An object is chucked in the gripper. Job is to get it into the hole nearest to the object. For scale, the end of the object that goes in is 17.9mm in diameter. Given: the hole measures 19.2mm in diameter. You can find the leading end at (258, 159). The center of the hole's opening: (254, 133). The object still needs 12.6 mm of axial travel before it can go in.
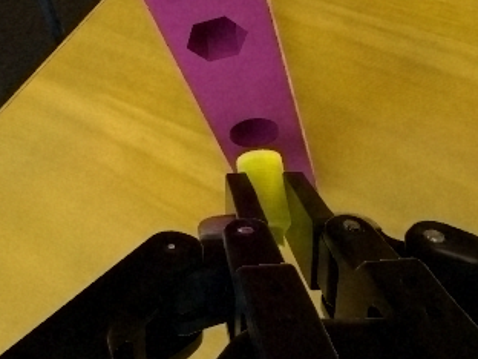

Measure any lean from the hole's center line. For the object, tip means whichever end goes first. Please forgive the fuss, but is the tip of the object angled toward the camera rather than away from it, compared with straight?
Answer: Yes
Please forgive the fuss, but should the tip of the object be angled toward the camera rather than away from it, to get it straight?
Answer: No
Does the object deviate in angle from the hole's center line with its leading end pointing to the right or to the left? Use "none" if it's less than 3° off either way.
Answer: none
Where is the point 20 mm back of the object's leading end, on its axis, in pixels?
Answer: (265, 213)
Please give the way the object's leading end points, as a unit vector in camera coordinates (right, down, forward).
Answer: [-0.03, -0.84, 0.54]
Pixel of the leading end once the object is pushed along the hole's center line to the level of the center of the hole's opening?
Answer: (254, 131)
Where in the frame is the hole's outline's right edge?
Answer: (280, 130)
